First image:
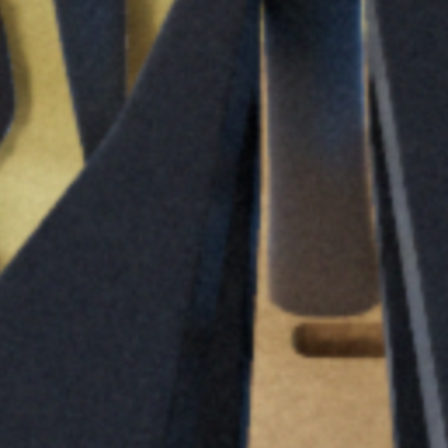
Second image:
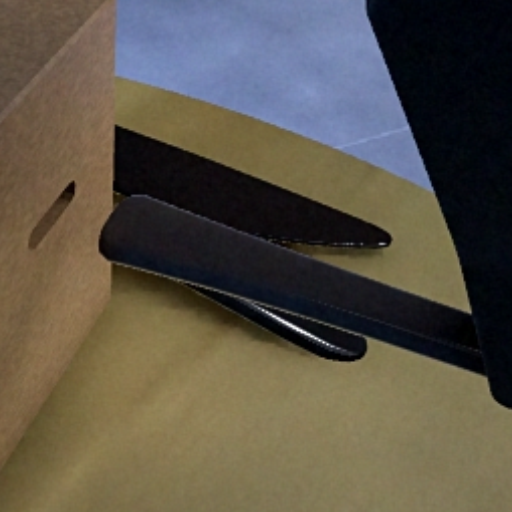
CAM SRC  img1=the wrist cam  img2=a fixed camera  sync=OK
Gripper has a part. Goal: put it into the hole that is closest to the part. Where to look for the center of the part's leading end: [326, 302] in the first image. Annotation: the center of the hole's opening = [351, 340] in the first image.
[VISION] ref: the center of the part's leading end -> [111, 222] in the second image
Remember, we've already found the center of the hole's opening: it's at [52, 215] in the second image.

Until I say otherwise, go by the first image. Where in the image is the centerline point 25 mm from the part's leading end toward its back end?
[322, 192]
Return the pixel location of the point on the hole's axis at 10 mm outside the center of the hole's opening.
[350, 297]
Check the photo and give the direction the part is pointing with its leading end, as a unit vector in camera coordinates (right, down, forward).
[0.07, 0.69, 0.72]
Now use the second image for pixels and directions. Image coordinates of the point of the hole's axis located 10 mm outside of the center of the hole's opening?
[111, 236]
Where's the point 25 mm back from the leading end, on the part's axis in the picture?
[261, 273]
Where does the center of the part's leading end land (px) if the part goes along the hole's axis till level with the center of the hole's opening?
[61, 203]
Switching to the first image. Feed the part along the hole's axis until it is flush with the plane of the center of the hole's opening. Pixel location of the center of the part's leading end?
[327, 338]
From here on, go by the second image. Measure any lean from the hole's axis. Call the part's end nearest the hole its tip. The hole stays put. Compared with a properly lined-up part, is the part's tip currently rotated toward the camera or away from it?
The tip is rotated 2° away from the camera.
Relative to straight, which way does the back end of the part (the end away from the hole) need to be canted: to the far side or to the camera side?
Far side
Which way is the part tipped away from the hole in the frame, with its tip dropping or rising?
dropping
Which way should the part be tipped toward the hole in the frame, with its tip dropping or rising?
rising
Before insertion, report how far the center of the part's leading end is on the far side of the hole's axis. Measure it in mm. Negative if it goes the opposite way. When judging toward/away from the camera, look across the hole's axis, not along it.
2.0
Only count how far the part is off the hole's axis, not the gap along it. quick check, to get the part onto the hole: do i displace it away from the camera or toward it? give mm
toward the camera, 2.0 mm
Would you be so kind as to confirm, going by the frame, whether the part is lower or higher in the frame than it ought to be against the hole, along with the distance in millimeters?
Higher, 2.1 mm
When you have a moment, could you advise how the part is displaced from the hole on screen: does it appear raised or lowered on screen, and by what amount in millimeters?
Raised, 2.1 mm
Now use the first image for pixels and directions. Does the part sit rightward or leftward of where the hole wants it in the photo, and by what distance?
Leftward, 2.9 mm
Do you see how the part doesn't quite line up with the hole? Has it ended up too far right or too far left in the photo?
It's ended up too far left.
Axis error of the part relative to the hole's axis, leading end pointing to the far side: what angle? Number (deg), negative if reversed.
3
